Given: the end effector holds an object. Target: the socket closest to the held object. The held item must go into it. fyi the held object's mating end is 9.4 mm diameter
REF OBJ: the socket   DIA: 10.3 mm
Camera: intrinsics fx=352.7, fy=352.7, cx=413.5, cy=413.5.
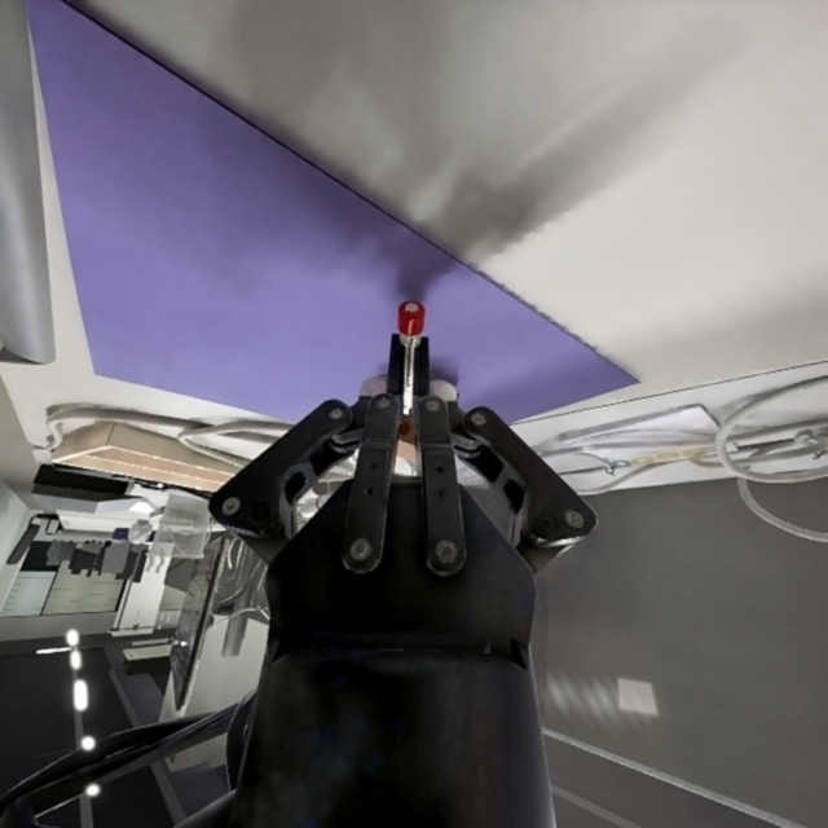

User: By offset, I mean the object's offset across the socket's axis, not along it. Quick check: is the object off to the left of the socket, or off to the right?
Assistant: It's off to the left.
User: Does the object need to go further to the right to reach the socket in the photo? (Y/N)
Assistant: Y
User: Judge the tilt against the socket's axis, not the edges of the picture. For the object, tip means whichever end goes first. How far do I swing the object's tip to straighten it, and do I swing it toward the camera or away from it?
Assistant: 9°, away from the camera
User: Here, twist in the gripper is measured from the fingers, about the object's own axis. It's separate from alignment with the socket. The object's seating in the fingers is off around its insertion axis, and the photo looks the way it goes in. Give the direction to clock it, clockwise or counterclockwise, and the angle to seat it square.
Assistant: counterclockwise, 17°
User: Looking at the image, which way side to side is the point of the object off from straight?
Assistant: Right
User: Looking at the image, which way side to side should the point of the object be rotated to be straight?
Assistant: Left
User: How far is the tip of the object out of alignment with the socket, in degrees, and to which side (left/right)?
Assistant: 9 degrees, right
